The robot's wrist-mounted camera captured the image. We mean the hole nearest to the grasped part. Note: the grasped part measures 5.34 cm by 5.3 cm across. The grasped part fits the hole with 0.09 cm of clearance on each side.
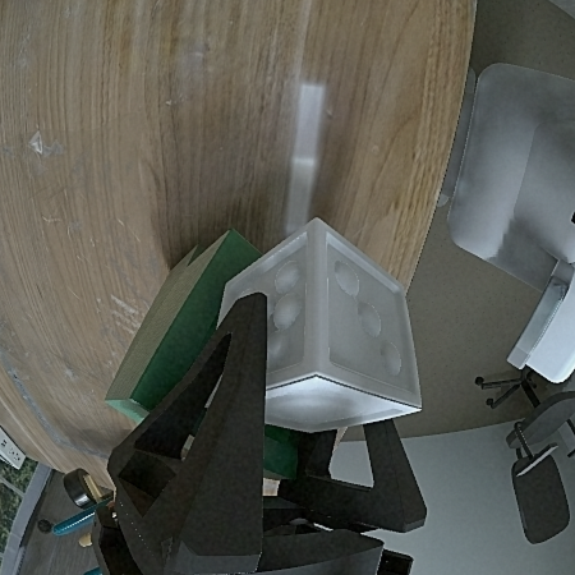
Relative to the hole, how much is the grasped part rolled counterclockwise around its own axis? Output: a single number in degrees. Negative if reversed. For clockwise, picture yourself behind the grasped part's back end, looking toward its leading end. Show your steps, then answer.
Across its leading end, its midline runs from (261, 423) to (272, 307)
Matched to the hole, that would run from (249, 418) to (282, 313)
So it's rolled about 13° counterclockwise
Answer: 13
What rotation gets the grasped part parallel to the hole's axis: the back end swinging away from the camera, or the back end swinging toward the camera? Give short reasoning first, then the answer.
Leading end at (267, 361)
50 mm back along its center line: (366, 321)
If it were straight, that would be at (365, 332)
The difference has a component of 4.4 px away from the camera
At about 1.69 px/mm, that's 4.4 / 1.69 = 2.6 mm
Its back end leans asin(2.6 / 50) = 3° that way, so its leading end points toward the camera
Answer: toward
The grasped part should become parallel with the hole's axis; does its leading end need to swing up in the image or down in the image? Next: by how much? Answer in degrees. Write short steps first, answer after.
Leading end at (267, 361)
50 mm back along its center line: (366, 321)
If it were straight, that would be at (365, 332)
The difference has a component of 10.5 px up in the image
At about 3.12 px/mm, that's 10.5 / 3.12 = 3.4 mm
Its back end leans asin(3.4 / 50) = 4° that way, so its leading end points down in the image
Answer: 4° up
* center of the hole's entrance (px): (258, 364)
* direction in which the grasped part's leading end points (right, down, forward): [-0.67, 0.46, 0.57]
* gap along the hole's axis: 6.9 mm
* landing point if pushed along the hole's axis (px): (257, 363)
